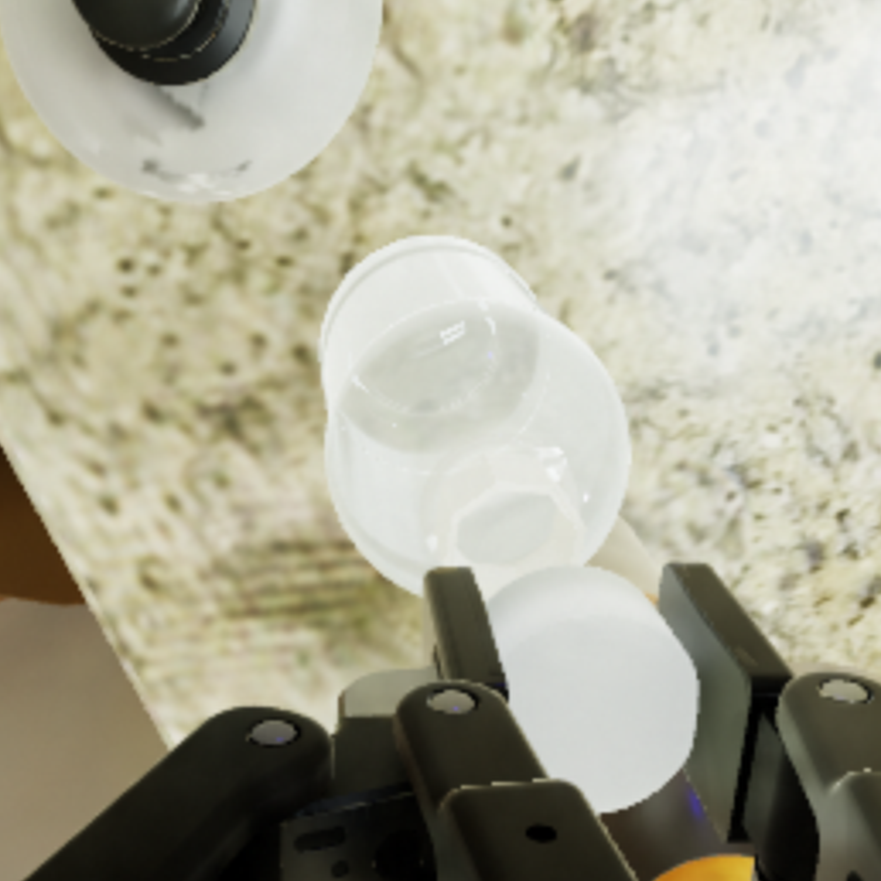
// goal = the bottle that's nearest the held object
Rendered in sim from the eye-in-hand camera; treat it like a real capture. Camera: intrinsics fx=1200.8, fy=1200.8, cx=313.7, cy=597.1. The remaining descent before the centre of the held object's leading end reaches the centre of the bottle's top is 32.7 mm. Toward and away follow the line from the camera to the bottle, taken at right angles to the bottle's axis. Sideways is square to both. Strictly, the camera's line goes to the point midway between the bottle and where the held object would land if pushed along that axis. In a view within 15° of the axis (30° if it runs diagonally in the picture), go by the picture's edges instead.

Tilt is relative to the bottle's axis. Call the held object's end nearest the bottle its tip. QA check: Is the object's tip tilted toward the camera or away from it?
The tip is tilted 4.3° away from the camera.

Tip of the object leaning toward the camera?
No

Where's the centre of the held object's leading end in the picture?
(563, 662)

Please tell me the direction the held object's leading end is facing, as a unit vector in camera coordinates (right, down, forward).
[0.00, -0.34, 0.94]

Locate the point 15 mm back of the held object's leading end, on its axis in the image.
(586, 707)

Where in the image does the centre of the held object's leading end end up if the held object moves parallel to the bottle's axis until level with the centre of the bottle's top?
(524, 571)

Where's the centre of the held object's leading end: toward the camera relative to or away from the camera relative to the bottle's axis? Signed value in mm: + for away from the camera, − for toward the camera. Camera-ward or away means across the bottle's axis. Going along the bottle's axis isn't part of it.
4.5

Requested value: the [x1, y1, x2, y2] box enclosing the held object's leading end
[460, 564, 667, 755]

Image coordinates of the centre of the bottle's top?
(514, 548)

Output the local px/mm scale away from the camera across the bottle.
5.6
